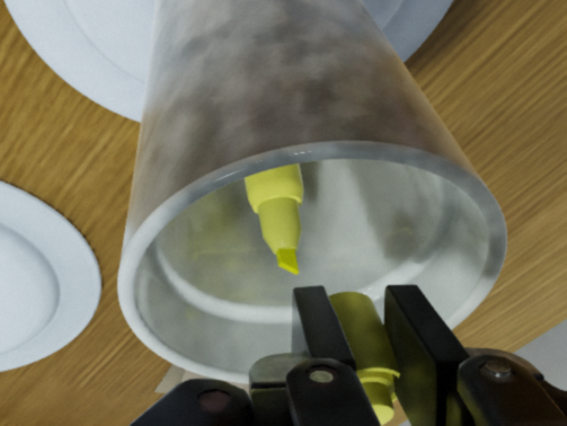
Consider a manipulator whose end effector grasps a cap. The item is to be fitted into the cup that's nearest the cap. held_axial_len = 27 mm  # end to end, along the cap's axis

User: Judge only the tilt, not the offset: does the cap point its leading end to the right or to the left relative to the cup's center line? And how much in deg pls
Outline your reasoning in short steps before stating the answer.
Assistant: Leading end at (342, 311)
10 mm back along its center line: (352, 347)
If it were straight, that would be at (351, 347)
The difference has a component of 0.9 px to the right
At about 4.44 px/mm, that's 0.9 / 4.44 = 0.2 mm
Its rear end leans asin(0.2 / 10) = 1° that way, so its leading end points to the left
Answer: Left, 1 deg
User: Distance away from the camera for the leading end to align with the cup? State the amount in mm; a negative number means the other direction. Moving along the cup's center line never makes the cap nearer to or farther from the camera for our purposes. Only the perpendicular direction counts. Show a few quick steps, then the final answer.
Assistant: Leading end at (342, 311), cup at (312, 288)
Gap along the axis ≈ 2.3 mm
Pushed straight in, it lands at (339, 303)
Its miss has a component of 20.4 px further from the camera
Scale that way ≈ 2.47 px/mm
Offset = 20.4 / 2.47 = 8.3 mm
Answer: -8.3
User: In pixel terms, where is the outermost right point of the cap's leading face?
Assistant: (374, 303)
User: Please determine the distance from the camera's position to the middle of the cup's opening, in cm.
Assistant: 17.4 cm
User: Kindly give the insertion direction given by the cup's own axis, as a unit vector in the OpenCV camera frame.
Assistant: [-0.08, -0.68, 0.73]
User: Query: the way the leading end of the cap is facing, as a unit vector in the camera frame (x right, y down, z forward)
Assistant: [-0.09, -0.66, 0.75]
